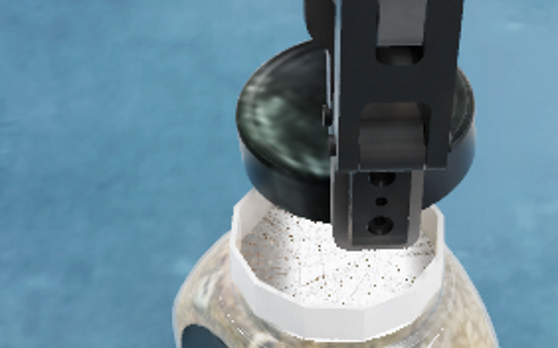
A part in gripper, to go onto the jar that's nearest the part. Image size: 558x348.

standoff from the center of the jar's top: 6 mm
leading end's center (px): [359, 145]
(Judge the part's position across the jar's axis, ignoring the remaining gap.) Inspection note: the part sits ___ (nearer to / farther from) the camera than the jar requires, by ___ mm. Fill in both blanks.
Farther from, 27 mm
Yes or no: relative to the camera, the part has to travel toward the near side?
Yes
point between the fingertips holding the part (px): [363, 148]
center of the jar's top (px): [338, 230]
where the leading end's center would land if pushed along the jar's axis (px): [359, 161]
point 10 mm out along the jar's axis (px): [338, 202]
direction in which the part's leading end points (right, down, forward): [-0.01, 0.68, 0.74]
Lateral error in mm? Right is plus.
5 mm
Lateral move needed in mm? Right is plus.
-5 mm
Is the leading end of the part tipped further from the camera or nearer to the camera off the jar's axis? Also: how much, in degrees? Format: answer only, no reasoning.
1 degree nearer
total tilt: 6 degrees
